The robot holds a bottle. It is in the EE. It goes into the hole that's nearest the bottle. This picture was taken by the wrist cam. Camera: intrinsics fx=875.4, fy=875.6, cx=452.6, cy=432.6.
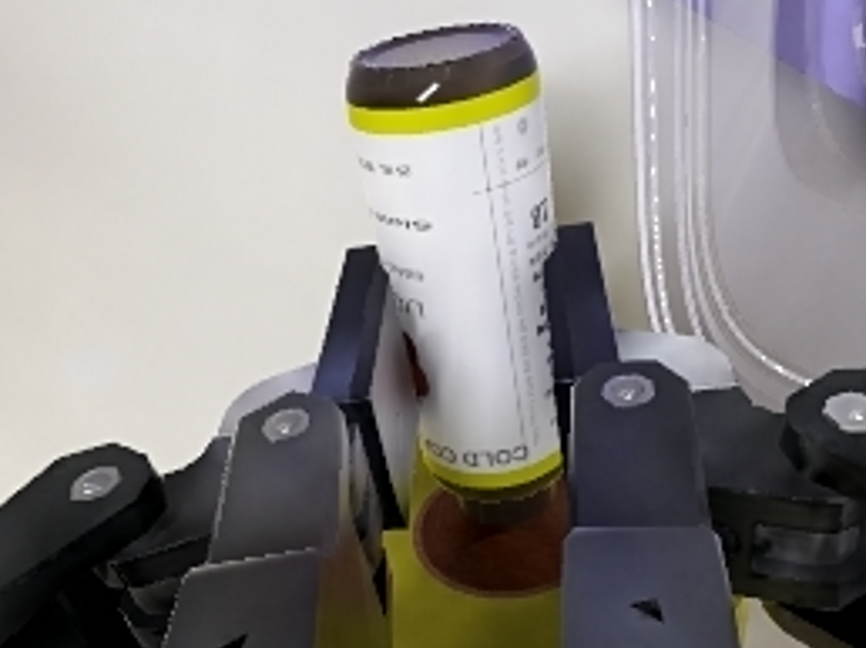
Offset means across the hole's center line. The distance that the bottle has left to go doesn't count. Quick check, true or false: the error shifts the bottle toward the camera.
False

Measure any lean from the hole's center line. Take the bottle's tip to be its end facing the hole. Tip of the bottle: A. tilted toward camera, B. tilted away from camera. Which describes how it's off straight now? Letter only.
A

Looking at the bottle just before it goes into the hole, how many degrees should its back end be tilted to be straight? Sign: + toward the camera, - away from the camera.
+2°
